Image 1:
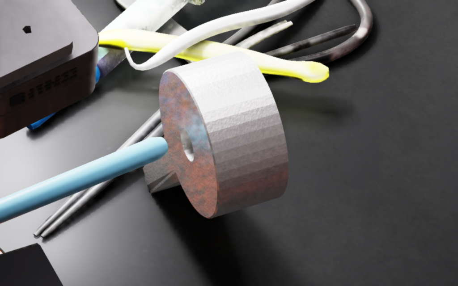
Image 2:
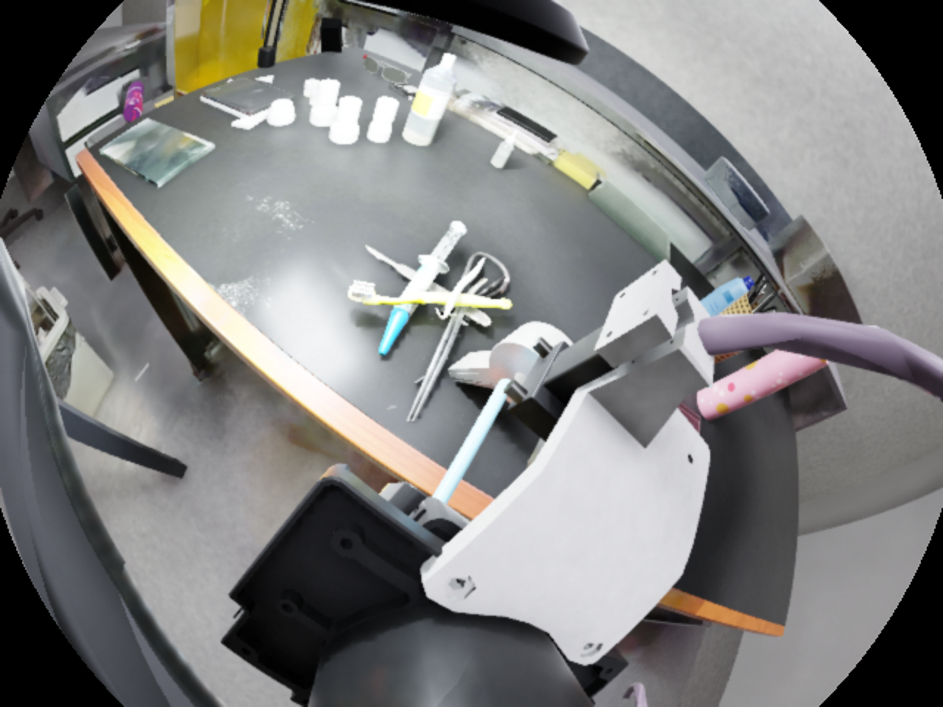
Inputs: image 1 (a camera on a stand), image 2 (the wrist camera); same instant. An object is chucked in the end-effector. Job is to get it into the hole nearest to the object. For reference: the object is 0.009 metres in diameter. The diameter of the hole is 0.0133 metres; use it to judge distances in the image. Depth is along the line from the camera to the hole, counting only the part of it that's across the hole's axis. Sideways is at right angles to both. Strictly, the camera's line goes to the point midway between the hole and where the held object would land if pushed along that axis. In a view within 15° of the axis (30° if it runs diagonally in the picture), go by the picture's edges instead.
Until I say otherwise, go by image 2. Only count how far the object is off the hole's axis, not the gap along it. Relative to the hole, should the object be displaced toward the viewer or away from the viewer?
Toward the viewer
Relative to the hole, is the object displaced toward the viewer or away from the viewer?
Away from the viewer
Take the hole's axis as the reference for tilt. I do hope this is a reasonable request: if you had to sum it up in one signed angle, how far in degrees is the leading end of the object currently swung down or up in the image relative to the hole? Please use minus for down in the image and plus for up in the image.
+15°
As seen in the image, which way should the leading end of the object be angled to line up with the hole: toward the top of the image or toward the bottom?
bottom
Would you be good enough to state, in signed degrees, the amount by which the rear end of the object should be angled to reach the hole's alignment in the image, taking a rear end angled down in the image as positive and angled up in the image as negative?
-15°
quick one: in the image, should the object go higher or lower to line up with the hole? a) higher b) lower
b
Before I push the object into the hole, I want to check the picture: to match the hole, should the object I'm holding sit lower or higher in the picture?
lower
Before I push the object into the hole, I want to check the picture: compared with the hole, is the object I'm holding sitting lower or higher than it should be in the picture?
higher
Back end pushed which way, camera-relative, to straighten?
Away from the camera.
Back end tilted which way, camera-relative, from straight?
Toward the camera.
